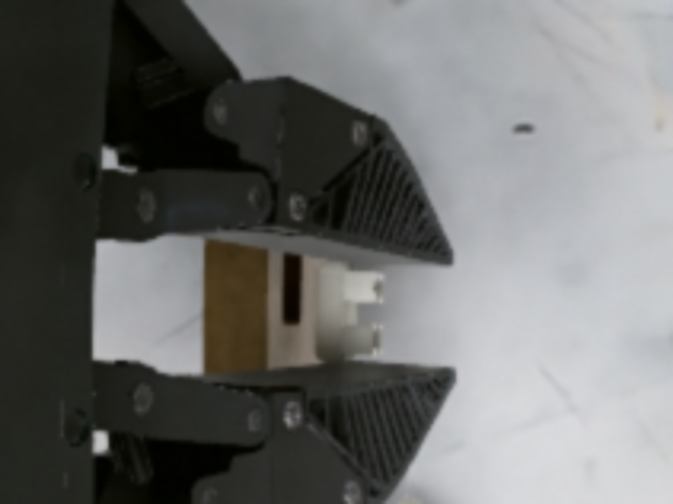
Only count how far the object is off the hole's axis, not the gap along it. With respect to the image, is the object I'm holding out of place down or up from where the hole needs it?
down
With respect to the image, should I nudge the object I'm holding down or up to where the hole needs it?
up
